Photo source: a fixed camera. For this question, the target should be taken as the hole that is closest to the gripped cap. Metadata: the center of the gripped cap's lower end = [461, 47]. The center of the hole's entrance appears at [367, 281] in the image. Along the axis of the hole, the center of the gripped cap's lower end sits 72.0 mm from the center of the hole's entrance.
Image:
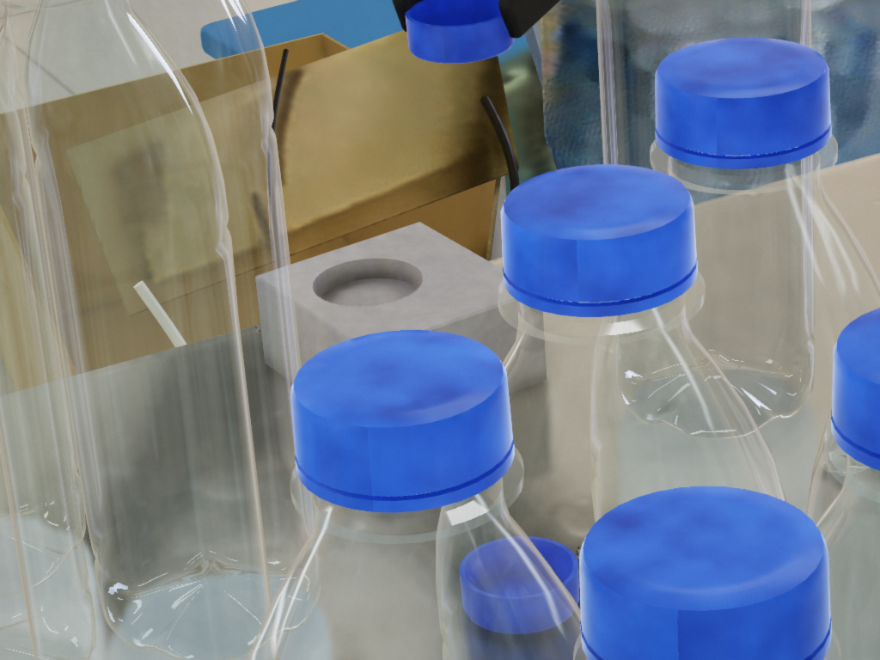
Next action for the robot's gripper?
Shift the gripped cap 32 mm to the left and 7 mm further from the camera. Then slide it straight in.
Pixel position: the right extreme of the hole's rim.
[423, 277]
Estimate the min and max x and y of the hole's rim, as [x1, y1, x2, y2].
[312, 258, 422, 306]
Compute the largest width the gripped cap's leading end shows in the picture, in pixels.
105
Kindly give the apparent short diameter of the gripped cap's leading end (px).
34
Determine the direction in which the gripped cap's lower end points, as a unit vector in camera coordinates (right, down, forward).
[0.08, 0.91, 0.41]
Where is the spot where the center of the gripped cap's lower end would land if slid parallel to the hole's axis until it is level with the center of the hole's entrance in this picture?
[478, 283]
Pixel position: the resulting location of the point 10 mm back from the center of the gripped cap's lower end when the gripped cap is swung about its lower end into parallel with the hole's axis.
[459, 13]
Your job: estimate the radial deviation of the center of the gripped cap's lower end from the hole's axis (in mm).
33
